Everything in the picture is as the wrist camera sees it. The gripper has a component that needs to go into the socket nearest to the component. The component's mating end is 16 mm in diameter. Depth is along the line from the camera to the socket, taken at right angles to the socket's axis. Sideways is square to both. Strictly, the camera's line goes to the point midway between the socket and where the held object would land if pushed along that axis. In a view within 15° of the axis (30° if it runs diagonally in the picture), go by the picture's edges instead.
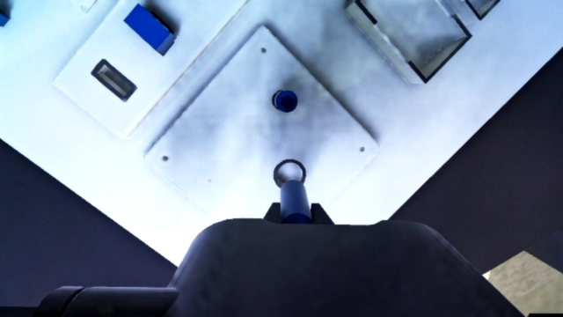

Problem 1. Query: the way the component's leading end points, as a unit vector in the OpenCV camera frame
[0.00, -0.25, 0.97]
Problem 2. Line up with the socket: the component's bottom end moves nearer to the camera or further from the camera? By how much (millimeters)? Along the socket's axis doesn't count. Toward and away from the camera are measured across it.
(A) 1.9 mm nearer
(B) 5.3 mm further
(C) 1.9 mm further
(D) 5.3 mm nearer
D
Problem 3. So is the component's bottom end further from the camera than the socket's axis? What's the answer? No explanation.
Yes
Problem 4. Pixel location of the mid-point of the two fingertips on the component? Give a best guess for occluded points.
[292, 210]
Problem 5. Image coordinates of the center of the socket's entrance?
[290, 175]
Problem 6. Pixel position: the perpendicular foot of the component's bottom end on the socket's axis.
[293, 182]
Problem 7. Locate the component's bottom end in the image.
[293, 191]
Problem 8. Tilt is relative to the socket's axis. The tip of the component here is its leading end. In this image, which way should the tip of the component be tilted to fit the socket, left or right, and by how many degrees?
Left, 6.6 degrees
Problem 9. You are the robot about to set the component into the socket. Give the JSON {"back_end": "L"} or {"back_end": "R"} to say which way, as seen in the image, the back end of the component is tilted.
{"back_end": "L"}
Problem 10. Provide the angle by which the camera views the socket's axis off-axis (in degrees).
17.8
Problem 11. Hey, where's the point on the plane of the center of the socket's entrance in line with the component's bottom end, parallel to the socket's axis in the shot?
[289, 183]
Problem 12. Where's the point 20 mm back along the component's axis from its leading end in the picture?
[294, 204]
